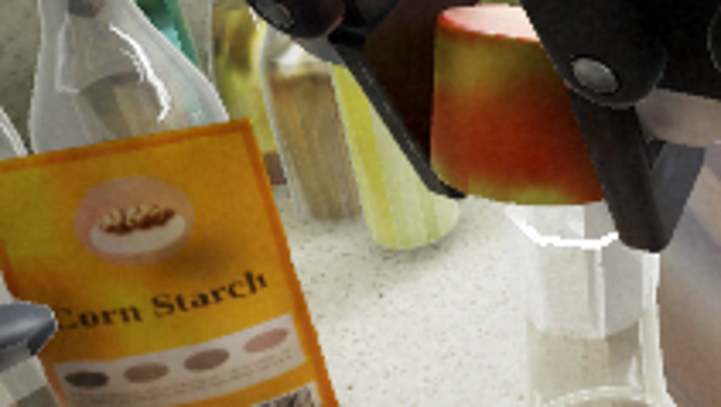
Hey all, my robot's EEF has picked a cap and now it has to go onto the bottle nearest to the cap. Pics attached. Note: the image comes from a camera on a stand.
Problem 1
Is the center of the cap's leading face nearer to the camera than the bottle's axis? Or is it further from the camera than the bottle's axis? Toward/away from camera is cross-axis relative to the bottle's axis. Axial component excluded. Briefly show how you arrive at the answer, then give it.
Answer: Bottom at [537, 169], bottle at [584, 198]
Gap along the axis ≈ 9.5 mm
Pushed straight on, it lands at [542, 220]
Its miss has a component of 17.0 px nearer to the camera
Scale that way ≈ 3.72 px/mm
Offset = 17.0 / 3.72 = 4.6 mm
Answer: nearer
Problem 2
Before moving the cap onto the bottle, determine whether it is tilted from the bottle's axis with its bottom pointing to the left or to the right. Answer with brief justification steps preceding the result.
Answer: Bottom at [537, 169]
10 mm back along its center line: [543, 106]
If it were straight, that would be at [532, 112]
The difference has a component of 11.3 px to the right
At about 6.94 px/mm, that's 11.3 / 6.94 = 1.6 mm
Its top leans asin(1.6 / 10) = 9° that way, so its bottom points to the left
Answer: left
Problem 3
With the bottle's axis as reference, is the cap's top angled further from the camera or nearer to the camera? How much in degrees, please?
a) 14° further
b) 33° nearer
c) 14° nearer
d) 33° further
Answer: a
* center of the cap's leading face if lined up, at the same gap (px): [581, 149]
